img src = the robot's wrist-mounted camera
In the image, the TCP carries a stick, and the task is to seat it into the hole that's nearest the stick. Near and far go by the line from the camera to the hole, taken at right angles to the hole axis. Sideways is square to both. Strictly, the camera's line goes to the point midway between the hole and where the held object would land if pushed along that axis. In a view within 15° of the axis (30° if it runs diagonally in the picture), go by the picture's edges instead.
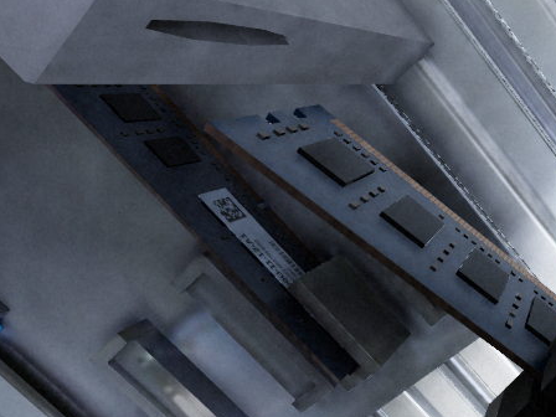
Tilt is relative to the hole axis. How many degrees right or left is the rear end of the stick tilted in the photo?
11.3° right.

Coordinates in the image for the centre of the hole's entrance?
x=232, y=34

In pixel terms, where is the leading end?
x=270, y=115

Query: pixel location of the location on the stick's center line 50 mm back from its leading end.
x=515, y=305

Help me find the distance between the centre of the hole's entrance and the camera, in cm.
10.5 cm

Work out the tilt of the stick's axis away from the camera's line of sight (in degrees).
69.8 degrees

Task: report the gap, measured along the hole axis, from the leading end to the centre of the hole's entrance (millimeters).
12.1 mm

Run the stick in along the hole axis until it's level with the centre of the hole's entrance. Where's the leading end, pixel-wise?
x=212, y=50
